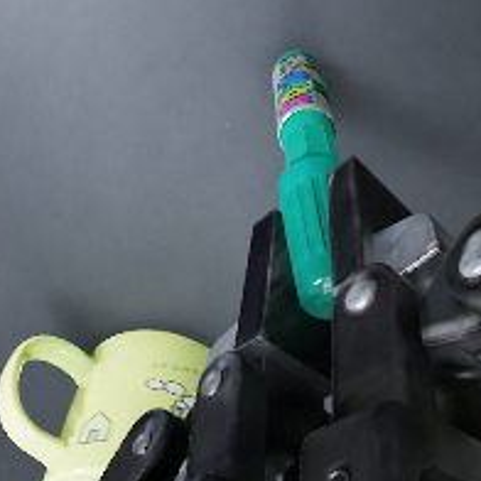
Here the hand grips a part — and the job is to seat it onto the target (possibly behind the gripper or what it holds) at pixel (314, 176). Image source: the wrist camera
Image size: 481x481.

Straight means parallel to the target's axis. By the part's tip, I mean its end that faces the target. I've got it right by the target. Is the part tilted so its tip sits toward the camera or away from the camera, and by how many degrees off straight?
Tip toward the camera, 22.2°

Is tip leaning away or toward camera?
toward

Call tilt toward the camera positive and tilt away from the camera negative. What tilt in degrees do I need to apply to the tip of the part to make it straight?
-22.2°
